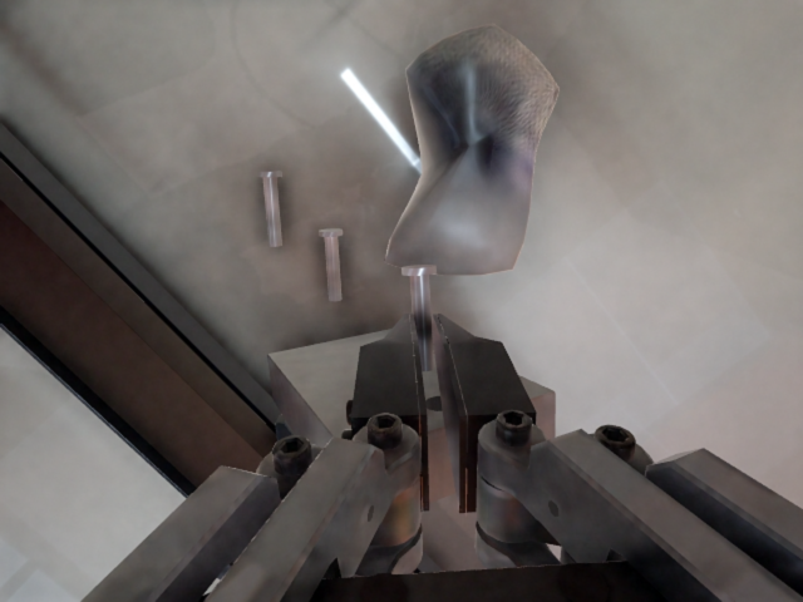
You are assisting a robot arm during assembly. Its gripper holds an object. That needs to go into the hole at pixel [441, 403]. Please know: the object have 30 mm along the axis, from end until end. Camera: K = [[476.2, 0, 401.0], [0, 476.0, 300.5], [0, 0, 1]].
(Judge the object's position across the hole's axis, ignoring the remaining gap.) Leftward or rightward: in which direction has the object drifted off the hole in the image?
Leftward

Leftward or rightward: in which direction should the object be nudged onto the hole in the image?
Rightward

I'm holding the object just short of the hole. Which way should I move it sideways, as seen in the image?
Right.

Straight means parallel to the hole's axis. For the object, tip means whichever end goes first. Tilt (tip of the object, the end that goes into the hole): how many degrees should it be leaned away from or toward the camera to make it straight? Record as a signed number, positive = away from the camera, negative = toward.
3°

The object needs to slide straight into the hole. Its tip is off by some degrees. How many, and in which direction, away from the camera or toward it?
3 degrees, toward the camera.

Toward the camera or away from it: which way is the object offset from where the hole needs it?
Away

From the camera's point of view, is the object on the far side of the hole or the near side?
The far side
